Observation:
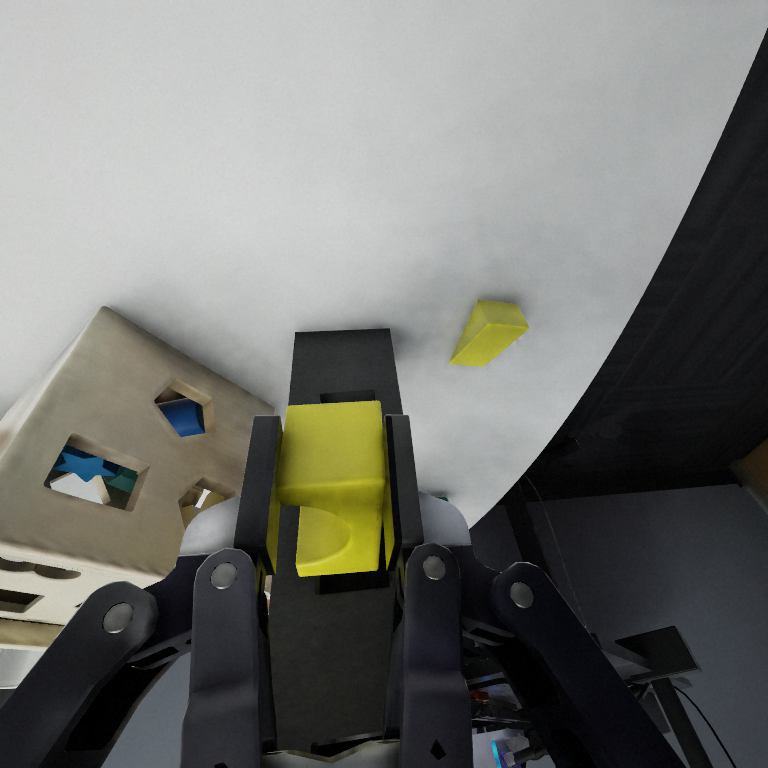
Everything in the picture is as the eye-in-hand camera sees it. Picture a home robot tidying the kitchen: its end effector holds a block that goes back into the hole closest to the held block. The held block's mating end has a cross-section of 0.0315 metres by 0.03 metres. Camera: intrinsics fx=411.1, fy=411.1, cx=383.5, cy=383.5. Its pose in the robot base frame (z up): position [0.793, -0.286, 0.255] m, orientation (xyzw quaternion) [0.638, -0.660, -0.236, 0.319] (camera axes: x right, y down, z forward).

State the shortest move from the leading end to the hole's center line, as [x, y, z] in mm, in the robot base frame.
[0.0, -4.8, -0.8]
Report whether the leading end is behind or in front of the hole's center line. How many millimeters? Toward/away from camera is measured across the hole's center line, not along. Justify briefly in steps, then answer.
Leading end at (339, 534), hole at (353, 550)
Gap along the axis ≈ 19.0 mm
Pushed straight in, it lands at (342, 553)
Its miss has a component of 1.3 px toward the viewer
Scale that way ≈ 2.33 px/mm
Offset = 1.3 / 2.33 = 0.6 mm
Answer: in front, 0.6 mm
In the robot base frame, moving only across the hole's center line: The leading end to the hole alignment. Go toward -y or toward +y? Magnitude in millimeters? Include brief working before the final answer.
Move to the right ≈ 4.8 mm, along [0.00, -1.00, -0.06]
Move away from the viewer ≈ 0.6 mm, along [0.00, 0.06, -1.00]
y: 4.8 × -1.0 + 0.6 × 0.06 = -4.8 mm
Answer: -y, 4.8 mm
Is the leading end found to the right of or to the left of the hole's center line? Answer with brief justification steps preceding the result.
Leading end at (339, 534), hole at (353, 550)
Gap along the axis ≈ 19.0 mm
Pushed straight in, it lands at (342, 553)
Its miss has a component of 11.4 px to the left
Scale that way ≈ 2.36 px/mm
Offset = 11.4 / 2.36 = 4.8 mm
Answer: left
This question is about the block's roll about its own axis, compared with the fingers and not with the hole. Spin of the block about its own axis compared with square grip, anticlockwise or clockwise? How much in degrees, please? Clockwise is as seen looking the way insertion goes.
clockwise, 1°
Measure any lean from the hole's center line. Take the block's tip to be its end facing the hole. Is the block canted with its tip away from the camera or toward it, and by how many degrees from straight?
Tip toward the camera, 2°
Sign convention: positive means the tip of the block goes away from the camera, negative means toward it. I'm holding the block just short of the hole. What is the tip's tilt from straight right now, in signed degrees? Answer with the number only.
-2
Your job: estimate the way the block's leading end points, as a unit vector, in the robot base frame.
[-1.00, 0.02, 0.03]
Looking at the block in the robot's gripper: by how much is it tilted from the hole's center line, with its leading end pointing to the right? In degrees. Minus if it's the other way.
-1
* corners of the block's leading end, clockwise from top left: (304, 500), (374, 496), (379, 572), (298, 577)
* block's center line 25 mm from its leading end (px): (336, 501)
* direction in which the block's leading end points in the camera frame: [-0.03, 0.71, 0.70]
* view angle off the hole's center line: 22°
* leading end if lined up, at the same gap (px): (351, 530)
